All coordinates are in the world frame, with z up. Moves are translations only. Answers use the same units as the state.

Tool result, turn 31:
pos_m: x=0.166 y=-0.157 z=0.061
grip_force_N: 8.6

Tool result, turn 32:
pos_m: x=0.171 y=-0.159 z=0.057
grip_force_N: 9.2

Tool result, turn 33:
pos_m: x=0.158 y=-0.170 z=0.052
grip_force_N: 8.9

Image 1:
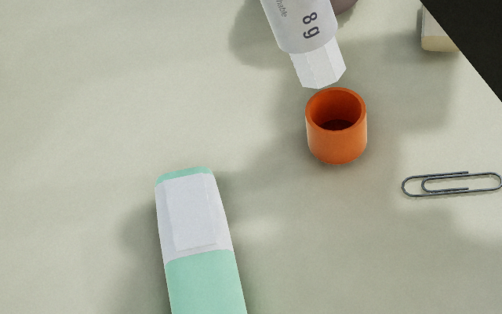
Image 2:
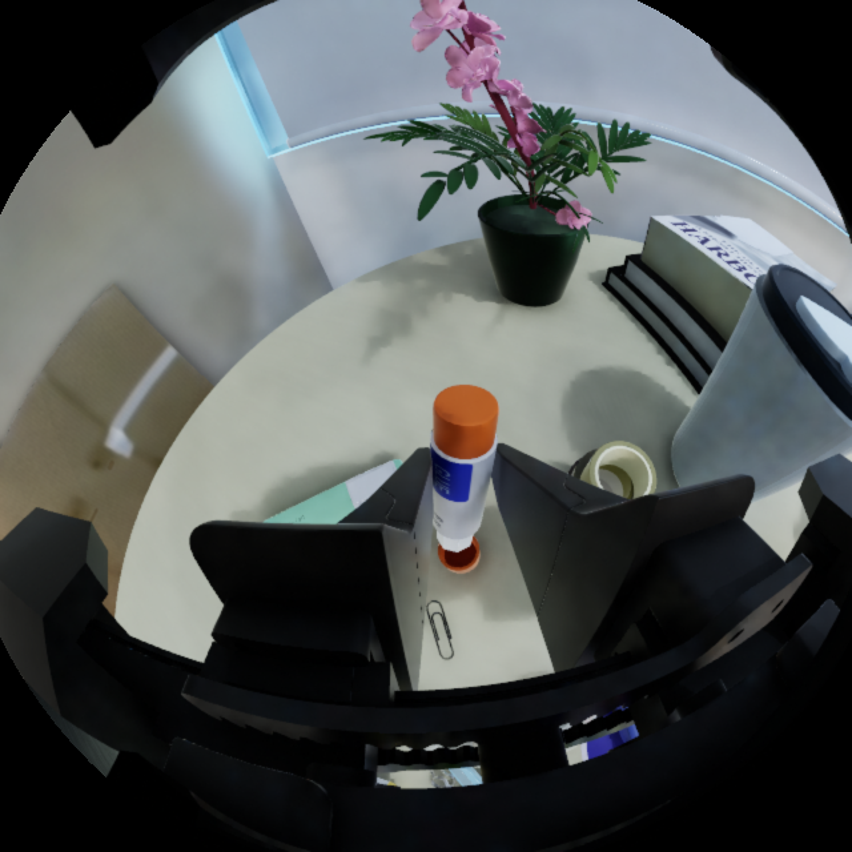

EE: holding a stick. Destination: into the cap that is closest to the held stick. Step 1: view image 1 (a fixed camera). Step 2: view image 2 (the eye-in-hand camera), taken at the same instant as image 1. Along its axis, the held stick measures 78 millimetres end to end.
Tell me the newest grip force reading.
8.9 N

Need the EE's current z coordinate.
0.052 m

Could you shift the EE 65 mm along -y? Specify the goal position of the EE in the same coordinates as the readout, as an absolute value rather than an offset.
x=0.158 y=-0.235 z=0.052
